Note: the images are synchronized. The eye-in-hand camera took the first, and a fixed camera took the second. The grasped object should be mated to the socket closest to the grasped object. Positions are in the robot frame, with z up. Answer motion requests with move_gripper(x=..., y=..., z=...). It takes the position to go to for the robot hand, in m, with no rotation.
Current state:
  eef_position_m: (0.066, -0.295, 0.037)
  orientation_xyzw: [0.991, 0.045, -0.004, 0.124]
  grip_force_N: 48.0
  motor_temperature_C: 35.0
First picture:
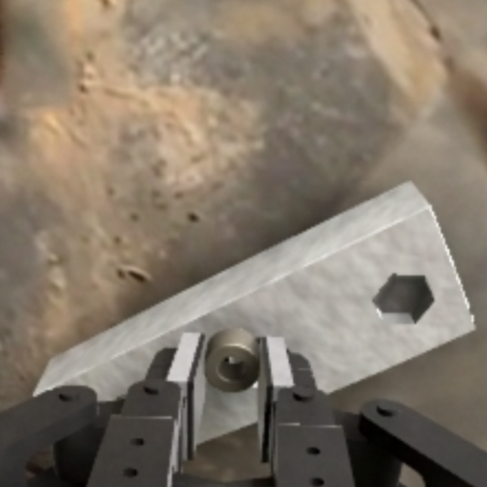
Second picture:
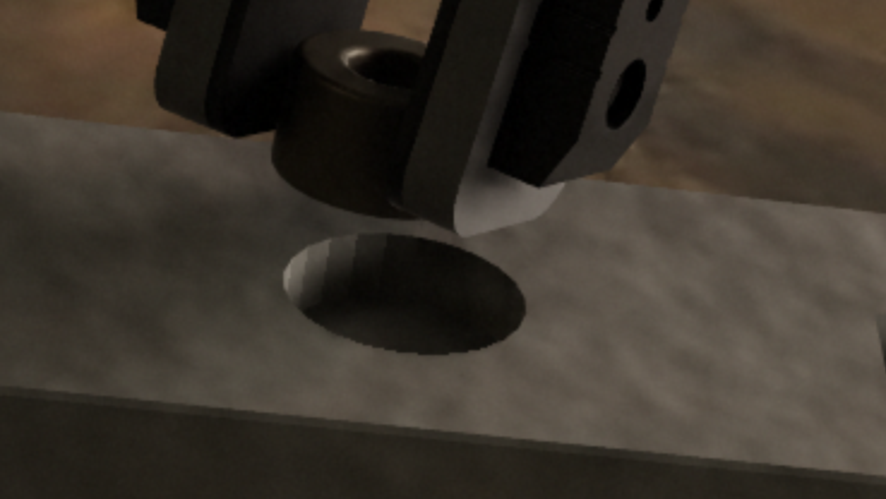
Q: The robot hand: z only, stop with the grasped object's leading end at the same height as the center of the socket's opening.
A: move_gripper(x=0.066, y=-0.295, z=0.033)
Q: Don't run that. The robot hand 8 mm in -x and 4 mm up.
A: move_gripper(x=0.058, y=-0.295, z=0.041)
